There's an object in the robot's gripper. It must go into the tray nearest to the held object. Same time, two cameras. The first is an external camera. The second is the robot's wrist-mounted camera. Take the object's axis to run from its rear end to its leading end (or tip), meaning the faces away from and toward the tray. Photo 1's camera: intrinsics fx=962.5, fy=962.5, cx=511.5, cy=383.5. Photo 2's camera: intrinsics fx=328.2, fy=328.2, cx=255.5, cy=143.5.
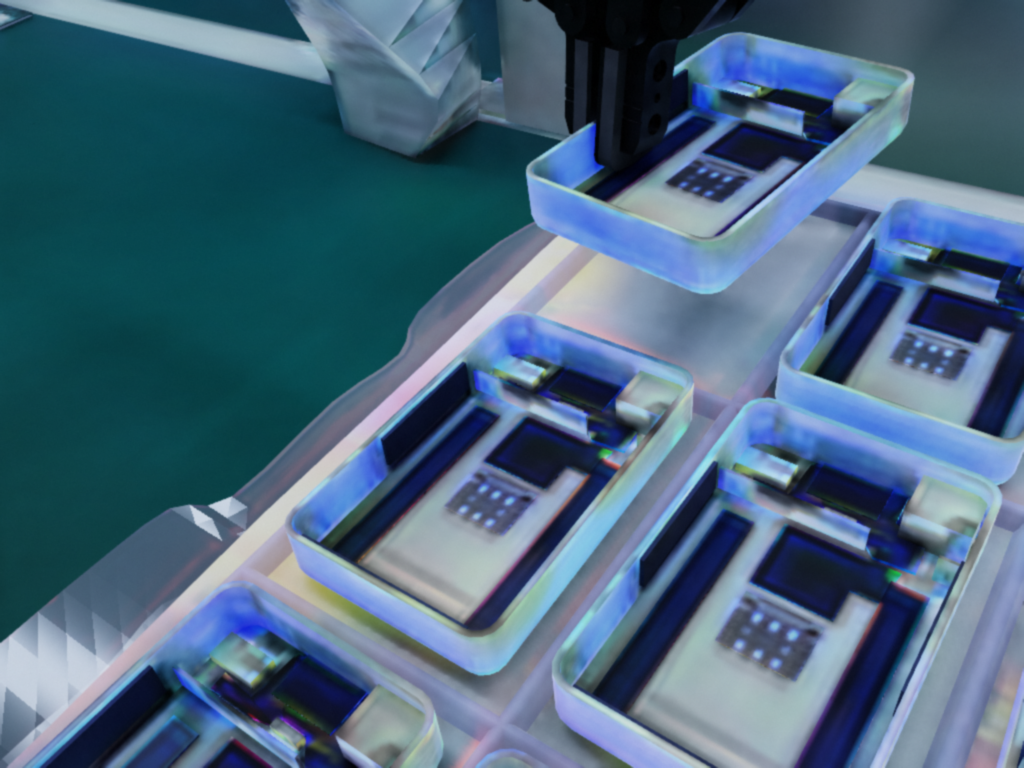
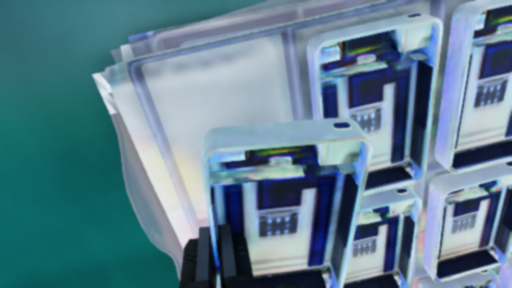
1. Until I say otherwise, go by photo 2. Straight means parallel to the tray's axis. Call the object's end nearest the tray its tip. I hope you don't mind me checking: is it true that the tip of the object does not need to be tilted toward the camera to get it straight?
Yes
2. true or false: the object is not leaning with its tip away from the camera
true
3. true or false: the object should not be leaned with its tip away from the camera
false
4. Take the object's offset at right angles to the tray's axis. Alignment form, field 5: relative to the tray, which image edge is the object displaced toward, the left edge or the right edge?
Right edge
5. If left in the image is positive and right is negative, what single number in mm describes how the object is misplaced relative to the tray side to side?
-14.2 mm
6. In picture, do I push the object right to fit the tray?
No
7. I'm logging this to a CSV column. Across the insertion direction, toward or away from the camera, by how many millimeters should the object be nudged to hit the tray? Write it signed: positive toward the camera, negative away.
17.1
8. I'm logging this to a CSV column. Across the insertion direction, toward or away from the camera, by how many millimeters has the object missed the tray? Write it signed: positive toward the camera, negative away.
-17.1
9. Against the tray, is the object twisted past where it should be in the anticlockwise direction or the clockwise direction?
clockwise
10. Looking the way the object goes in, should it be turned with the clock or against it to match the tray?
Against it
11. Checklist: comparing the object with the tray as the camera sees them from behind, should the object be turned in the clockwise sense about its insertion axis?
No
